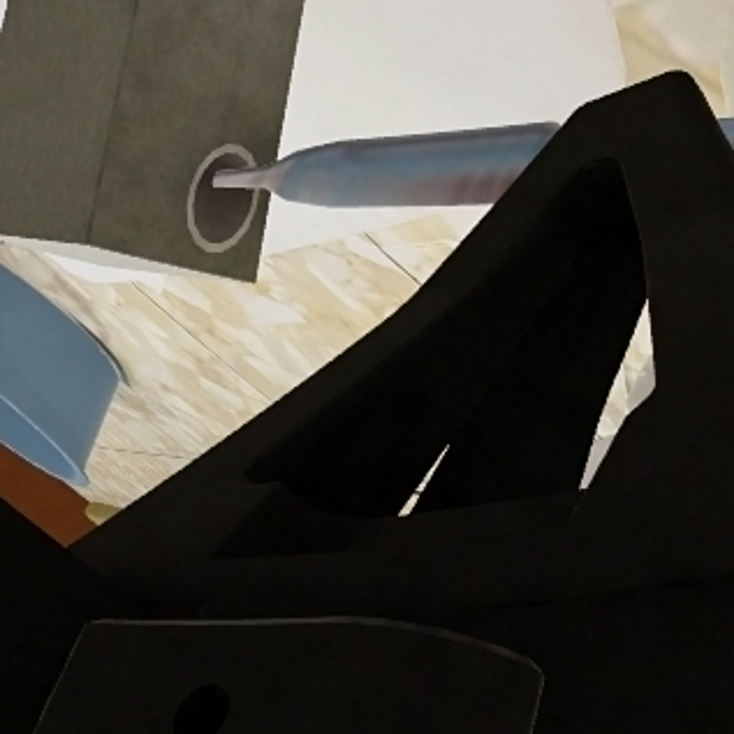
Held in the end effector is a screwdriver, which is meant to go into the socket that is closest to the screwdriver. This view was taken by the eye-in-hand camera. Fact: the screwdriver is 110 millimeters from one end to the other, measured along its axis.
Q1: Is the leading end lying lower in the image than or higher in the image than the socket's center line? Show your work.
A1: Leading end at (215, 178), socket at (223, 198)
Gap along the axis ≈ 0.2 mm
Pushed straight in, it lands at (215, 178)
Its miss has a component of 19.4 px up in the image
Scale that way ≈ 6.16 px/mm
Offset = 19.4 / 6.16 = 3.1 mm
Answer: higher
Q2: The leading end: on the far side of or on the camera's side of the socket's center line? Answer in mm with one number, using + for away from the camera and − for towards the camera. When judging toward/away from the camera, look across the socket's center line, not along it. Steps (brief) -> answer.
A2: Leading end at (215, 178), socket at (223, 198)
Gap along the axis ≈ 0.2 mm
Pushed straight in, it lands at (215, 178)
Its miss has a component of 8.6 px towards the camera
Scale that way ≈ 5.19 px/mm
Offset = 8.6 / 5.19 = 1.7 mm
Answer: -1.7
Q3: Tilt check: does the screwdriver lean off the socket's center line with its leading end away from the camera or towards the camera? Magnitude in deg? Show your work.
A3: Leading end at (215, 178)
50 mm back along its center line: (423, 173)
If it were straight, that would be at (429, 174)
The difference has a component of 6.0 px towards the camera
At about 5.68 px/mm, that's 6.0 / 5.68 = 1.1 mm
Its tail end leans asin(1.1 / 50) = 1° that way, so its leading end points away from the camera
Answer: 1° away
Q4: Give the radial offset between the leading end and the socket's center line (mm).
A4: 3.5
